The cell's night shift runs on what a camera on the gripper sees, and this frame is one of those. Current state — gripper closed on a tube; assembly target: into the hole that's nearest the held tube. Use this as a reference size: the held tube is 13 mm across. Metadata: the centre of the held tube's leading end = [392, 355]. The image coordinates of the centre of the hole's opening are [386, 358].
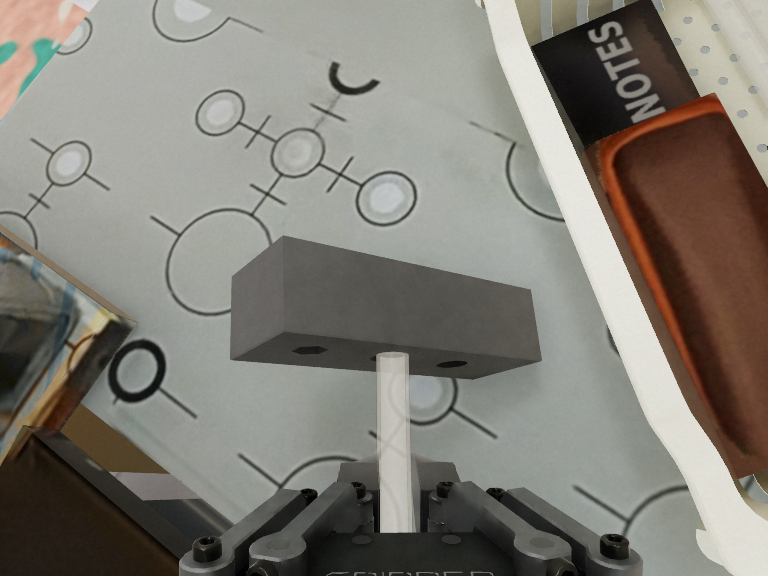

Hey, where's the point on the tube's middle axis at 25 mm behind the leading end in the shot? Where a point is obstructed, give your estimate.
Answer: [393, 419]
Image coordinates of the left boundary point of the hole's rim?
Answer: [369, 359]
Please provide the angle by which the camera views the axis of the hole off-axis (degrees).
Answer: 77
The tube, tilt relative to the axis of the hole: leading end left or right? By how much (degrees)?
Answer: 3 deg right
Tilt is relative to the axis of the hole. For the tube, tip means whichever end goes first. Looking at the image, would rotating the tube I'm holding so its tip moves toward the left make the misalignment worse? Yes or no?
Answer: No
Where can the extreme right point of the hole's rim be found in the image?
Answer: [403, 356]
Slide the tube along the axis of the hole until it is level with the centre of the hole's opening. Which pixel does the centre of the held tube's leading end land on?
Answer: [392, 354]
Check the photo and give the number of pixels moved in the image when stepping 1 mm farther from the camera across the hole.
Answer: 0.5
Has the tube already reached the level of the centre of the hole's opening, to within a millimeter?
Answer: Yes
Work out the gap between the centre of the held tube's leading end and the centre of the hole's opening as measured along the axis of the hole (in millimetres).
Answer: 1
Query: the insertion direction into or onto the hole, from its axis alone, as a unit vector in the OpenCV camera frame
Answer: [-0.07, -0.94, 0.33]
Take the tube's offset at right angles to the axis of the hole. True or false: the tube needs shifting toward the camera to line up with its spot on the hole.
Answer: False
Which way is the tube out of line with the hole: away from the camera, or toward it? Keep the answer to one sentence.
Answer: It is out of line toward the camera.
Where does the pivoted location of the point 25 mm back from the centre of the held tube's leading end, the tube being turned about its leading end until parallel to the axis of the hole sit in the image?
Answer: [396, 418]
